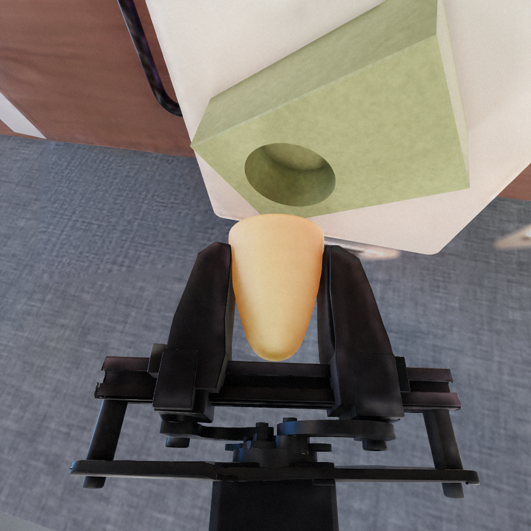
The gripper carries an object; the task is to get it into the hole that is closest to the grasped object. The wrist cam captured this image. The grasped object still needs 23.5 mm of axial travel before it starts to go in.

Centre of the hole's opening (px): (288, 178)
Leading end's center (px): (276, 236)
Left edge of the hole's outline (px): (244, 167)
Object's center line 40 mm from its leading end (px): (274, 347)
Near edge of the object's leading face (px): (282, 212)
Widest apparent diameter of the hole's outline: 93 px
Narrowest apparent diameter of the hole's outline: 61 px
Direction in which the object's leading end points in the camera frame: [0.02, -0.93, 0.36]
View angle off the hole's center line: 51 degrees
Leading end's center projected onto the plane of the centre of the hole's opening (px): (288, 185)
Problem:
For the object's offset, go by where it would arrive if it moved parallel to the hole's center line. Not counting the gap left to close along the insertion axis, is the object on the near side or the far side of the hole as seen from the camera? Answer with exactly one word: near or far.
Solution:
far
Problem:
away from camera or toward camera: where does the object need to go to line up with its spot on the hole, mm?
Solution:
toward camera, 4 mm
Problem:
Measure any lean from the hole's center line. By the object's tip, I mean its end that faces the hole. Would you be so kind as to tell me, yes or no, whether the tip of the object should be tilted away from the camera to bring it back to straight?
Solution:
Yes
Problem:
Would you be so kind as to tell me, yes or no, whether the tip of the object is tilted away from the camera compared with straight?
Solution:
No
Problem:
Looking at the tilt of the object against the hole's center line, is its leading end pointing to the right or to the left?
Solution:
Left
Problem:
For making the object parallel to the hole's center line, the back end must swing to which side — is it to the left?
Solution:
Yes
